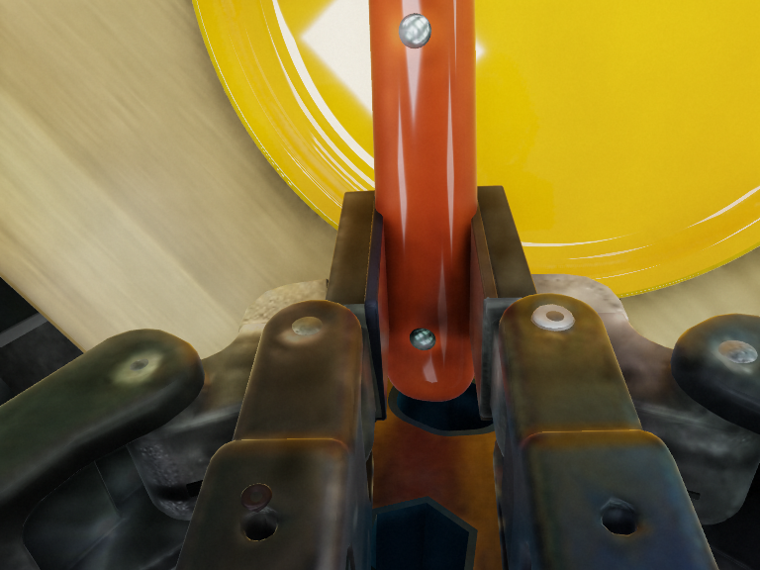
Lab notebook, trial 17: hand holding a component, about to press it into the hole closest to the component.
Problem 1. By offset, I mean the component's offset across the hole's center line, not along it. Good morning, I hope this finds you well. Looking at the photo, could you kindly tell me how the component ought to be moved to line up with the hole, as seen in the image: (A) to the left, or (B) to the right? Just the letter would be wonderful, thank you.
B
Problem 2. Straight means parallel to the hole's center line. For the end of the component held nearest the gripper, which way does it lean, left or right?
left
